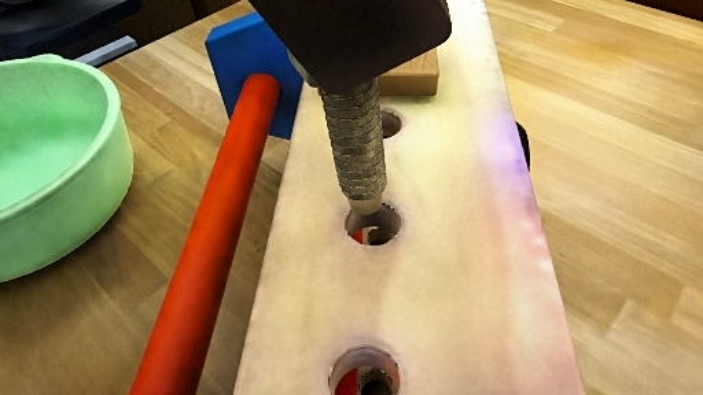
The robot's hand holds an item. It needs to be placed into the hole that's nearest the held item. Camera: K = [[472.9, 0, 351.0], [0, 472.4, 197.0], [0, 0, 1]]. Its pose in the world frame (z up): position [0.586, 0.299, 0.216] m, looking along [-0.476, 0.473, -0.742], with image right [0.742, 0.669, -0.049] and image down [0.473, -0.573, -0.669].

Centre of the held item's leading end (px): (366, 203)
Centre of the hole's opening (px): (372, 222)
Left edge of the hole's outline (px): (345, 223)
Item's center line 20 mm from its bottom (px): (357, 144)
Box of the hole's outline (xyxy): [345, 202, 400, 244]
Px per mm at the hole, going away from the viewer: 3.0
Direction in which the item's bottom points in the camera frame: [0.12, 0.65, 0.75]
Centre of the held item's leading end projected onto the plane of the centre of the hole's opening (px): (366, 221)
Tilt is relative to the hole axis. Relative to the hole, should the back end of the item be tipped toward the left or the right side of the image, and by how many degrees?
Toward the right side, 4 degrees
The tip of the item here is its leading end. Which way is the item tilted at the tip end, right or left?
Right
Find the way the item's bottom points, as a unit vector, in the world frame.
[0.04, 0.06, -1.00]
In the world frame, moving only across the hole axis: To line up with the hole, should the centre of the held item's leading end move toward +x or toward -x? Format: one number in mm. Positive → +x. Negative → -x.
1.3
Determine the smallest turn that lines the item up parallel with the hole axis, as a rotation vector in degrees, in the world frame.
[-4, 2, 0]
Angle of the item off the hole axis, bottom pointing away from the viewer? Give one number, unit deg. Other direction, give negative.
1
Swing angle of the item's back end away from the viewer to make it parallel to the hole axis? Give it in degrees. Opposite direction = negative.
1
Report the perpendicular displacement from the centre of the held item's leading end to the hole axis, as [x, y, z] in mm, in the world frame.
[1.3, 0.8, 0.0]
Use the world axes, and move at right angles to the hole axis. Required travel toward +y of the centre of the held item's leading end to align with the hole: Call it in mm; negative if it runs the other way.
0.8
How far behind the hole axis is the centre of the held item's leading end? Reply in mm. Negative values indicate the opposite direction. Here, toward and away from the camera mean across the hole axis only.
0.3
